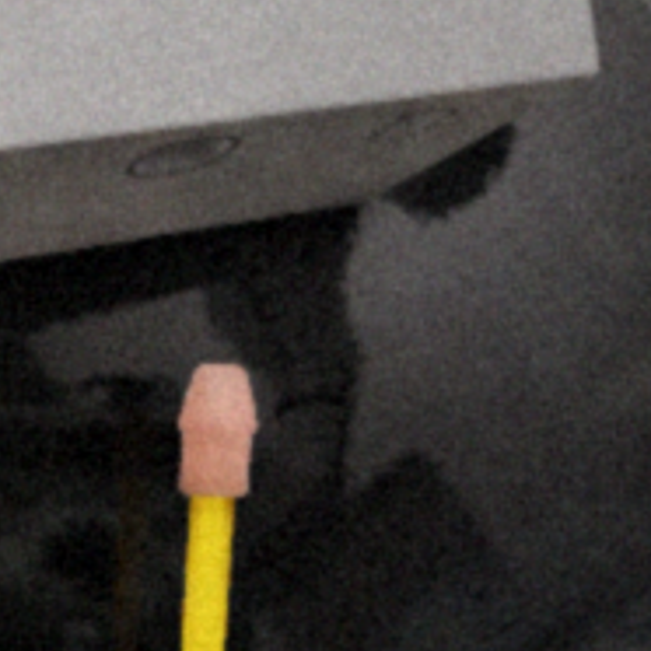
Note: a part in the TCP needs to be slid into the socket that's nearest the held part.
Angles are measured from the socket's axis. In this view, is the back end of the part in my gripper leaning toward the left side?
Yes
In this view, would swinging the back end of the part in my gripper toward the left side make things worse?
Yes
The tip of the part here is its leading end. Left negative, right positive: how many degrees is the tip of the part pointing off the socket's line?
15°
